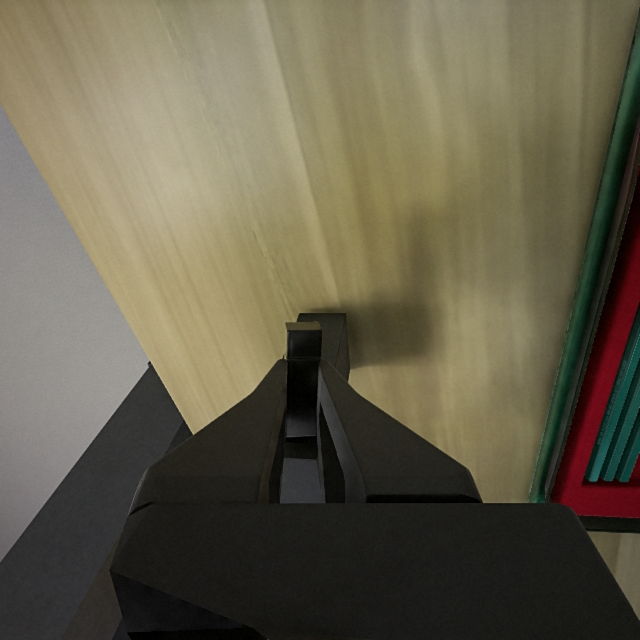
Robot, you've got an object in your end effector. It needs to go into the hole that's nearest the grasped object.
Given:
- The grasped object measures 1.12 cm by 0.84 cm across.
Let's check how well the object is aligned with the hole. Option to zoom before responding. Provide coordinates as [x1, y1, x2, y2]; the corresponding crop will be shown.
[200, 340, 360, 500]
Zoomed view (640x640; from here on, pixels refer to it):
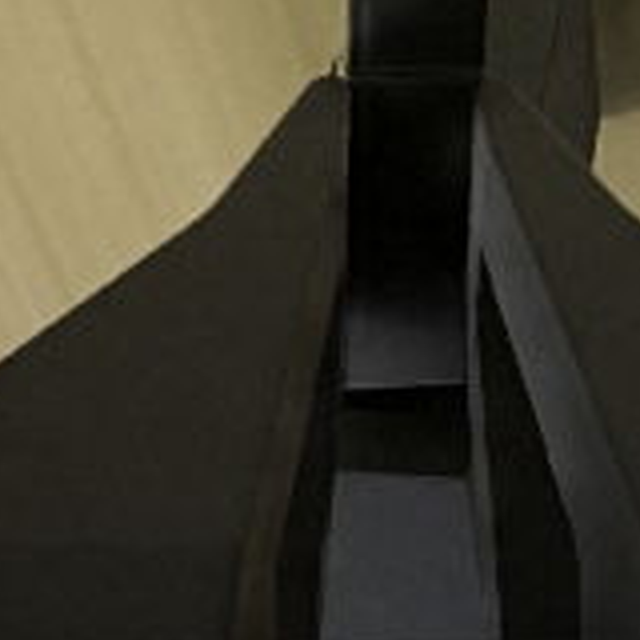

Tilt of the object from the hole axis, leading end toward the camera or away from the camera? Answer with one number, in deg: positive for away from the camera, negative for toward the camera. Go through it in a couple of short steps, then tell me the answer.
Leading end at x=401, y=362
30 mm back along its center line: x=410, y=42
If it were straight, that would be at x=357, y=84
The difference has a component of 42.3 px away from the camera
At about 7.23 px/mm, that's 42.3 / 7.23 = 5.9 mm
Its tail end leans asin(5.9 / 30) = 11° that way, so its leading end points toward the camera
Final answer: -11

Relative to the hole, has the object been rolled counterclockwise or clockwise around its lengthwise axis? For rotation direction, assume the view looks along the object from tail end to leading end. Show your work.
Across its leading end, its midline runs from x=336, y=365 to x=464, y=359
Matched to the hole, that would run from x=338, y=354 to x=464, y=370
So it's rolled about 18° counterclockwise
Final answer: Counterclockwise

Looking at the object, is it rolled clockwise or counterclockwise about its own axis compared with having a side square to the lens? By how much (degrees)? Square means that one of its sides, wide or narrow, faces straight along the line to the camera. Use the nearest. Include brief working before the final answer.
Across its leading end, its midline runs from x=336, y=365 to x=464, y=359
Square to the camera, that would run from x=336, y=361 to x=465, y=363
So it's rolled about 7° counterclockwise
Final answer: 7 degrees counterclockwise

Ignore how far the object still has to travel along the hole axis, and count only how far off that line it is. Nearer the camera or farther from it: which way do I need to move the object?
Farther from it.

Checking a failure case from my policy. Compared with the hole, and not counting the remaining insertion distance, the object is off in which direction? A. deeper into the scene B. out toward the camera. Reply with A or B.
B

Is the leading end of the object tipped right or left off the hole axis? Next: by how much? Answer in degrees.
9 degrees left

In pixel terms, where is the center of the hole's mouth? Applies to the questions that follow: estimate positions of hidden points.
x=355, y=371

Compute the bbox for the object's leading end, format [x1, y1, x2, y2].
[332, 333, 471, 393]

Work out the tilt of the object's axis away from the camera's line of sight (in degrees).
58

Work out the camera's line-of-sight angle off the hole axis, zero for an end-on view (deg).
45

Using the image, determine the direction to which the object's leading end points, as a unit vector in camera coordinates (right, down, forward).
[-0.04, 0.95, 0.32]

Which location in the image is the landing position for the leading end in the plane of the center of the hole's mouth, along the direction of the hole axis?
x=405, y=392

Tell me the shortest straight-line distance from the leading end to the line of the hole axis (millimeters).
5.5
